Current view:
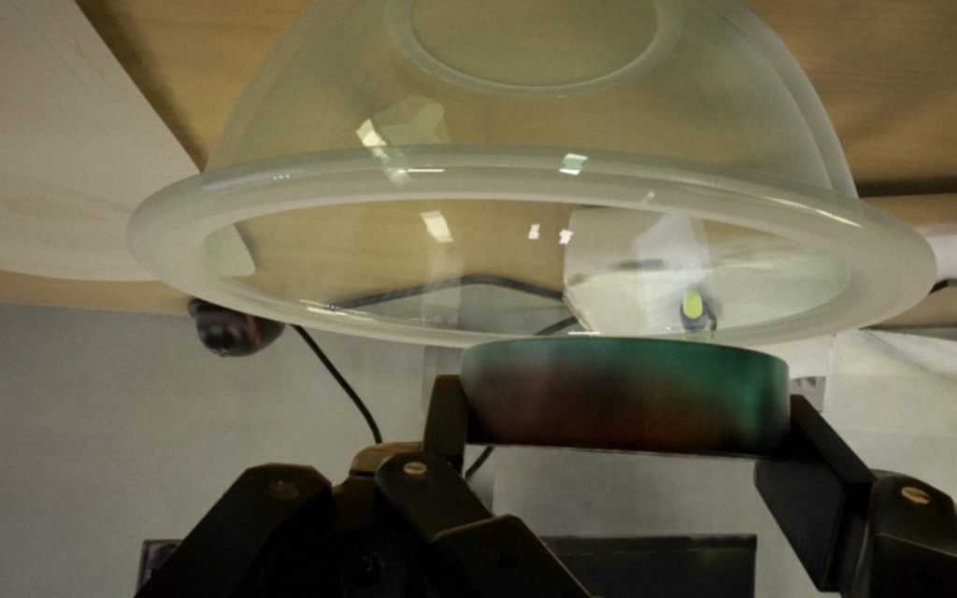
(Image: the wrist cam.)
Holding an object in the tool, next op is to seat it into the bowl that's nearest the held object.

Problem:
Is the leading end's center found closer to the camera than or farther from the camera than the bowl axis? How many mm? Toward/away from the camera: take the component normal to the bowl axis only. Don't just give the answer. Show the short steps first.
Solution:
Leading end at (618, 360), bowl at (518, 306)
Gap along the axis ≈ 15.7 mm
Pushed straight in, it lands at (620, 287)
Its miss has a component of 22.6 px closer to the camera
Scale that way ≈ 0.89 px/mm
Offset = 22.6 / 0.89 = 25.4 mm
Answer: 25.4 mm closer
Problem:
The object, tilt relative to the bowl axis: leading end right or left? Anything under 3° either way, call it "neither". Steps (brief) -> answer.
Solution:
Leading end at (618, 360)
10 mm back along its center line: (617, 408)
If it were straight, that would be at (617, 408)
The difference has a component of 0.0 px left
At about 4.93 px/mm, that's 0.0 / 4.93 = 0.0 mm
Its back end leans asin(0.0 / 10) = 0° that way
Answer: neither
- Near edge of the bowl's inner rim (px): (490, 200)
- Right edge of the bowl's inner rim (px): (857, 318)
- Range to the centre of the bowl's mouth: 19.3 cm
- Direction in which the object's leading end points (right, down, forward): [0.06, -0.98, 0.20]
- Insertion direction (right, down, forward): [0.06, -0.98, 0.20]
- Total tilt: 0°
